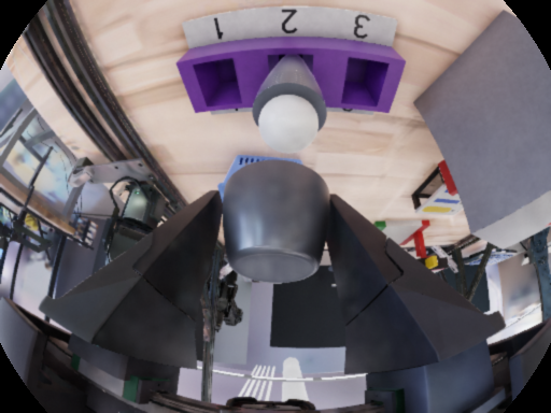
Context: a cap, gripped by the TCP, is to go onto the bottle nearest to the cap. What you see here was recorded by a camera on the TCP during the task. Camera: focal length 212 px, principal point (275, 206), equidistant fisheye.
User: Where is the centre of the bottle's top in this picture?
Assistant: (287, 144)
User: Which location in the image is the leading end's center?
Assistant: (276, 200)
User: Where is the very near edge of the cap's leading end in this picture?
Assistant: (277, 158)
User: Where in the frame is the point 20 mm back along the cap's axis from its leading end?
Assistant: (274, 242)
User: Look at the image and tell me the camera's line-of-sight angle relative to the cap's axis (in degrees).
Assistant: 50
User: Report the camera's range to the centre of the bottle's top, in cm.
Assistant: 11.0 cm
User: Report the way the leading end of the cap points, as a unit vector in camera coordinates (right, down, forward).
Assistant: [0.03, -0.78, 0.63]
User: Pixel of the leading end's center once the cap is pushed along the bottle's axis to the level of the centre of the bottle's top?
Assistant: (279, 144)
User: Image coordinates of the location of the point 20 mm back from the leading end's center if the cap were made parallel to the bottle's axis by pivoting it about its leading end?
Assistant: (274, 245)
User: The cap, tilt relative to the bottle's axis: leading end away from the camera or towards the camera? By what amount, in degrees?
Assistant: 11 degrees away
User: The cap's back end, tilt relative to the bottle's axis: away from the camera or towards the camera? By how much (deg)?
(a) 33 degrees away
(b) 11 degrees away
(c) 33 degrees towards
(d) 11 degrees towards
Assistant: d
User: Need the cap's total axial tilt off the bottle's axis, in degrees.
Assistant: 11
